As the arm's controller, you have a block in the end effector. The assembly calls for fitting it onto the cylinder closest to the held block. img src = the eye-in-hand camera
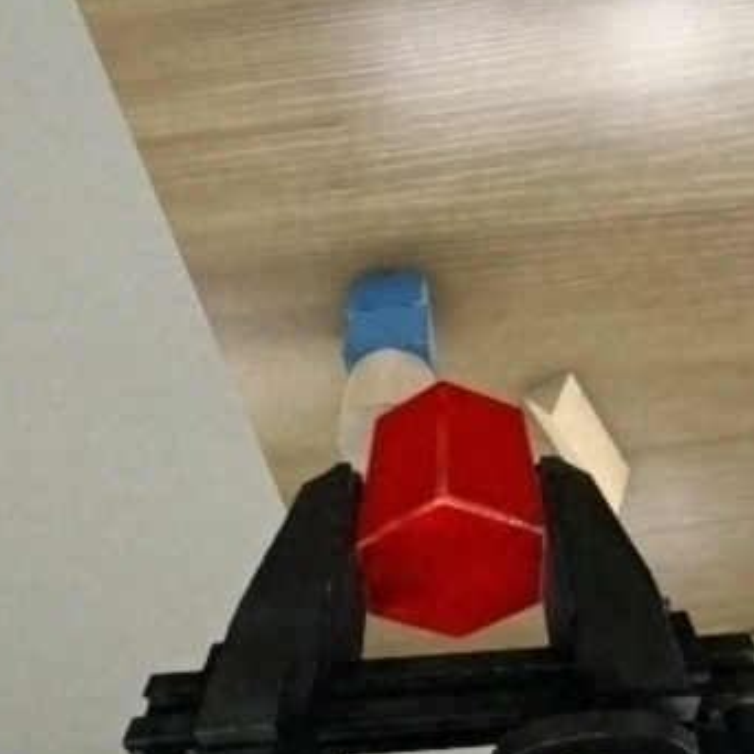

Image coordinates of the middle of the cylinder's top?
(385, 442)
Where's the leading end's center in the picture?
(451, 445)
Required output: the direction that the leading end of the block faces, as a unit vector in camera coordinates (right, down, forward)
[-0.04, -0.46, 0.89]
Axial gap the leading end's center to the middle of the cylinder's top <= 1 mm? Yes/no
No
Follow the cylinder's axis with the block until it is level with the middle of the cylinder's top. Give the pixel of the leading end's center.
(450, 412)
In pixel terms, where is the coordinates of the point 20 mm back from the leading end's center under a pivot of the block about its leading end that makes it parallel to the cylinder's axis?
(452, 504)
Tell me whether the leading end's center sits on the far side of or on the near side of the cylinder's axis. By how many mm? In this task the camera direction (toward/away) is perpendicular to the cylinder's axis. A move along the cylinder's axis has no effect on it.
12.5 mm to the near side
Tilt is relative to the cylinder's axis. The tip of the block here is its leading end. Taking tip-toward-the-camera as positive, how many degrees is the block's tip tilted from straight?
-2 degrees
